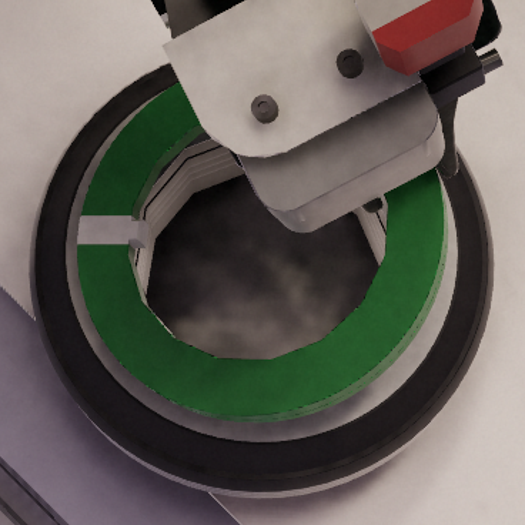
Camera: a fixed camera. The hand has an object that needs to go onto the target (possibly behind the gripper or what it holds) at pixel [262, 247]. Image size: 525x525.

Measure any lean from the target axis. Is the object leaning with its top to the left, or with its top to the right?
Top to the left

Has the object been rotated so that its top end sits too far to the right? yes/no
no

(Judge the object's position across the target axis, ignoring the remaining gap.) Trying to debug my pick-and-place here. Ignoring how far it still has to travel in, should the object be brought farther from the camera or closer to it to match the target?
Farther
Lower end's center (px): (264, 240)
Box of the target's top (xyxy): [59, 59, 463, 447]
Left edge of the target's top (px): (58, 253)
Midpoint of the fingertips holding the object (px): (417, 196)
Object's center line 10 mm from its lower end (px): (256, 231)
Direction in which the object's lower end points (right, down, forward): [0.21, 0.26, 0.94]
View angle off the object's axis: 23°
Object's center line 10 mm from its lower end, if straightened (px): (264, 232)
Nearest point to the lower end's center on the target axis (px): (261, 232)
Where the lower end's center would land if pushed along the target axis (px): (264, 255)
